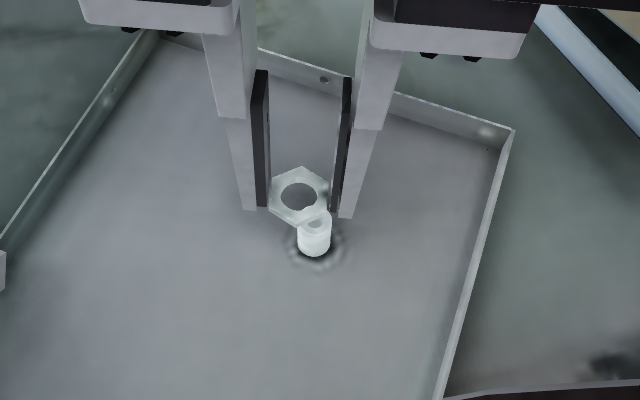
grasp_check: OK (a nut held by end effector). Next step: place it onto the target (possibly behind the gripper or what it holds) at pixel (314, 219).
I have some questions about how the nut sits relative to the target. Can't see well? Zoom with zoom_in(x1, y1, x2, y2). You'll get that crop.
zoom_in(250, 160, 360, 270)
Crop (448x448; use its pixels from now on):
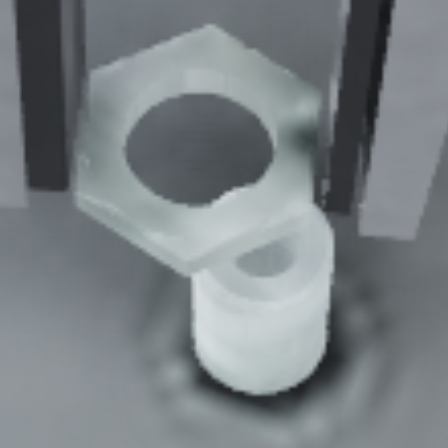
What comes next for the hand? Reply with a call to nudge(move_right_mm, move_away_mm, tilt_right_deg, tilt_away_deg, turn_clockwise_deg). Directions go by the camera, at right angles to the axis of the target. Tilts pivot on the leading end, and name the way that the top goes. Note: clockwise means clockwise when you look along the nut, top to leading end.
nudge(5.0, -2.4, 0, 0, 0)
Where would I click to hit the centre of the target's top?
(263, 243)
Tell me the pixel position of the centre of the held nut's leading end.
(199, 159)
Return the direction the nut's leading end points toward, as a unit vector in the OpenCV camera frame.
[-0.03, 0.46, 0.89]
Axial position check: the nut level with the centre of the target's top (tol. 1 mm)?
no
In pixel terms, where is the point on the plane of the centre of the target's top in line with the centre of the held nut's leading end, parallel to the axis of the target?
(200, 215)
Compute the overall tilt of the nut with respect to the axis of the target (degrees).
0
